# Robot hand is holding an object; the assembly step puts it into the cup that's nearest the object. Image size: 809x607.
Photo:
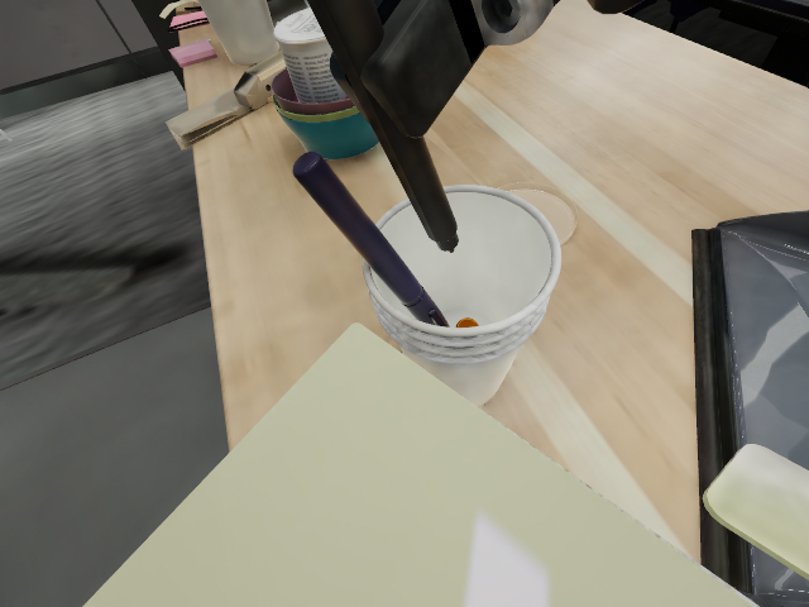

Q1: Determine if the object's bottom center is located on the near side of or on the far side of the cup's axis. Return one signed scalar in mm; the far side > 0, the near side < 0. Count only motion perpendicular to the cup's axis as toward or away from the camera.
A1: -3
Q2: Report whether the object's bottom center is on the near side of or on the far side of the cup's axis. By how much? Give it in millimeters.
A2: 3 mm to the near side
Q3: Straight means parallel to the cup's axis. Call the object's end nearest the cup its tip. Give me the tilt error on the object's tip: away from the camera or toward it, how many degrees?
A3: Away from the camera, 10°
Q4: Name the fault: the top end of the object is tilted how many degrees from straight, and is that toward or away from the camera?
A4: 10 degrees toward the camera
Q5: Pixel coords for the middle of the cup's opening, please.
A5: [458, 248]
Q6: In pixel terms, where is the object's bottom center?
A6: [452, 251]
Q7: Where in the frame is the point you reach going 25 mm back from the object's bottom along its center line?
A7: [434, 212]
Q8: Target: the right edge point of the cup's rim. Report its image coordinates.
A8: [554, 245]
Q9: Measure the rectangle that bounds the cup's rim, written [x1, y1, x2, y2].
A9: [369, 189, 553, 326]
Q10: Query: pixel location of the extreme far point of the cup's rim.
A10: [456, 189]
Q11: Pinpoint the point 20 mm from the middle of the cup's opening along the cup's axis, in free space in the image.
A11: [457, 209]
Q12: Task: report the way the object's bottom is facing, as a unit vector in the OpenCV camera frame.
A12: [0.34, 0.41, 0.85]
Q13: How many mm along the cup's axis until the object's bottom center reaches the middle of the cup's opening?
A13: 1 mm
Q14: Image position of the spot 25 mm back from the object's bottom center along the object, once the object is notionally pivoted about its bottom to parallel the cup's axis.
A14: [450, 201]
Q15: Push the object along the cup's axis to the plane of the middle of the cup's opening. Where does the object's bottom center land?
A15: [452, 253]
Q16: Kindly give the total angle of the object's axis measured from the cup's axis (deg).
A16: 16
